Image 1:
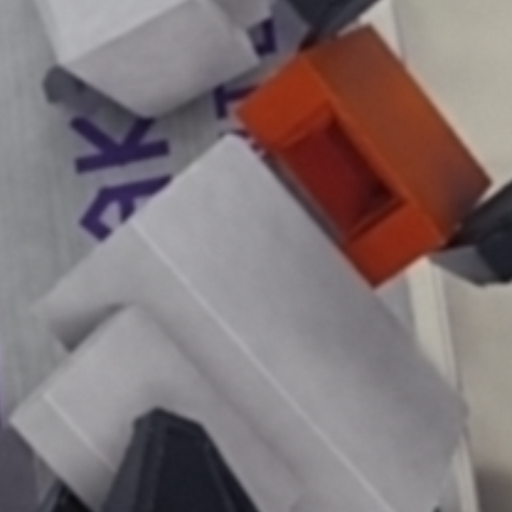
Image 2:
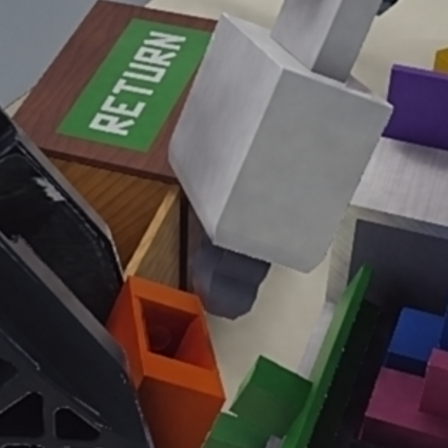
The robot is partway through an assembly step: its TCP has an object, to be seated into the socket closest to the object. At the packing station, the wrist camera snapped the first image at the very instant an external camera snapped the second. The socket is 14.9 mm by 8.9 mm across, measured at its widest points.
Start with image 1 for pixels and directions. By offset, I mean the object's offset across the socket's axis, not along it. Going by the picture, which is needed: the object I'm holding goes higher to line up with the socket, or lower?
higher

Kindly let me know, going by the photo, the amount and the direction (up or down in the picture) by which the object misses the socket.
Down, 2.5 mm

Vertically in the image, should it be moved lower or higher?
Higher

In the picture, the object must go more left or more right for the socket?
More right

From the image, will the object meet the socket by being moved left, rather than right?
No

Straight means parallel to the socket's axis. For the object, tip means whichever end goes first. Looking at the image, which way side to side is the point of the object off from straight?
Left

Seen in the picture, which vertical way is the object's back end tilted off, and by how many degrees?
Down, 4°

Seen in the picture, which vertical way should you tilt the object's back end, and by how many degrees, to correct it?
Up, 4°
